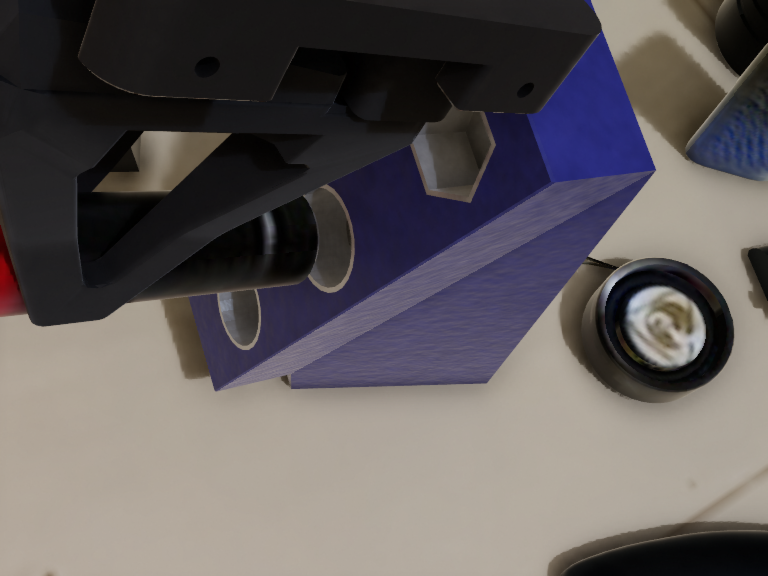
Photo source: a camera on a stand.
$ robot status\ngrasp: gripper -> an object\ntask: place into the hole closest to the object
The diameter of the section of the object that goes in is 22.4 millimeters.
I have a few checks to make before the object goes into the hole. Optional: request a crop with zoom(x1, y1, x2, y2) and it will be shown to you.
zoom(40, 70, 420, 450)
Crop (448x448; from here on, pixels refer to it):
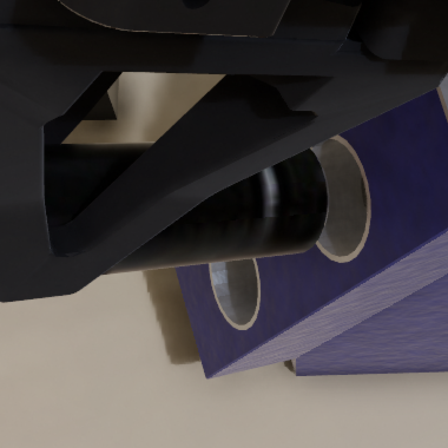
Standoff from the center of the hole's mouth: 8.1 mm
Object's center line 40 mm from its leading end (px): [108, 209]
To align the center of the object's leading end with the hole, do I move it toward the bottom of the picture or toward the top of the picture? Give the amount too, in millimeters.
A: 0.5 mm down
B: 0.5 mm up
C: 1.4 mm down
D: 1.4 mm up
C
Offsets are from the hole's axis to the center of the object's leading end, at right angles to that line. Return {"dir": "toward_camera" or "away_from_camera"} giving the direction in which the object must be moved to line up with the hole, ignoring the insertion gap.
{"dir": "away_from_camera"}
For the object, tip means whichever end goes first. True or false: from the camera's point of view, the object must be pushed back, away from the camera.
True
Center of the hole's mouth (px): [333, 198]
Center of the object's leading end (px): [300, 195]
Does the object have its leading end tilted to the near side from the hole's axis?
No
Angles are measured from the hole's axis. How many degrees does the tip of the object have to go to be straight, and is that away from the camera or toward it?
5°, toward the camera
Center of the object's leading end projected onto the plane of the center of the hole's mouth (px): [335, 191]
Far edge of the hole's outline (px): [303, 202]
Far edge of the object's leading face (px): [269, 200]
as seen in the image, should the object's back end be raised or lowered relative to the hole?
it should be lowered.
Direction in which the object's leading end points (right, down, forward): [0.76, -0.09, 0.64]
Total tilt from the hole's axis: 6 deg
